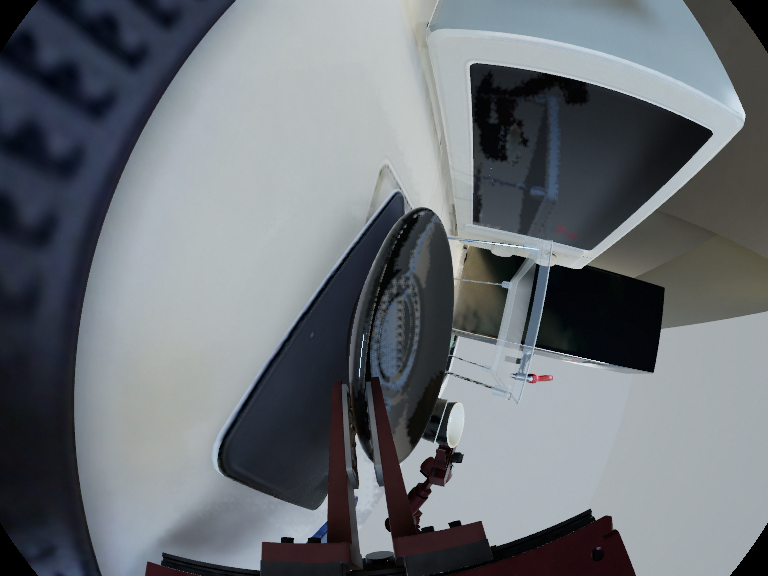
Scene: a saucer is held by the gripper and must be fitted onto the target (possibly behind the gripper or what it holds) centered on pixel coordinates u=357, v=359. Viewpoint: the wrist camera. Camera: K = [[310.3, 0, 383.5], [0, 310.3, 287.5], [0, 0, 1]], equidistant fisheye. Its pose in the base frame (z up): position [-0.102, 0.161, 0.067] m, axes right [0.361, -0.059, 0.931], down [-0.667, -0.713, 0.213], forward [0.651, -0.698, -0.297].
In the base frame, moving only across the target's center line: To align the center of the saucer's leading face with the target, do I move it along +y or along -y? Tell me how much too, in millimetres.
11.6 mm -y

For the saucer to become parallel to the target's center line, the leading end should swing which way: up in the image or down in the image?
up

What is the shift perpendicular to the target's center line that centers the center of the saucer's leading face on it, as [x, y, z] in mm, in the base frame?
[-15.8, -11.6, 0.0]

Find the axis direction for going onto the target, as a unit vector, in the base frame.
[0.00, 0.00, -1.00]

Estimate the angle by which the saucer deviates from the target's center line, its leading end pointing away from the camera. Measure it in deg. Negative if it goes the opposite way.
9

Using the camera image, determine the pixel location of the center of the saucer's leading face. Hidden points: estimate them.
(382, 334)

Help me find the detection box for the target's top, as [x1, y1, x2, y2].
[208, 181, 407, 513]

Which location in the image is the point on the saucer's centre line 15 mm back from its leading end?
(404, 337)

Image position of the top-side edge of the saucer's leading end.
(395, 270)

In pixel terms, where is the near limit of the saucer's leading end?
(349, 321)

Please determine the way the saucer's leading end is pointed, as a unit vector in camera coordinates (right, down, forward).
[-0.90, -0.08, 0.42]

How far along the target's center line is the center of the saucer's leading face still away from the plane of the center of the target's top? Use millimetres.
11.2 mm

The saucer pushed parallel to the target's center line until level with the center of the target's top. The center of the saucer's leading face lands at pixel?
(365, 329)
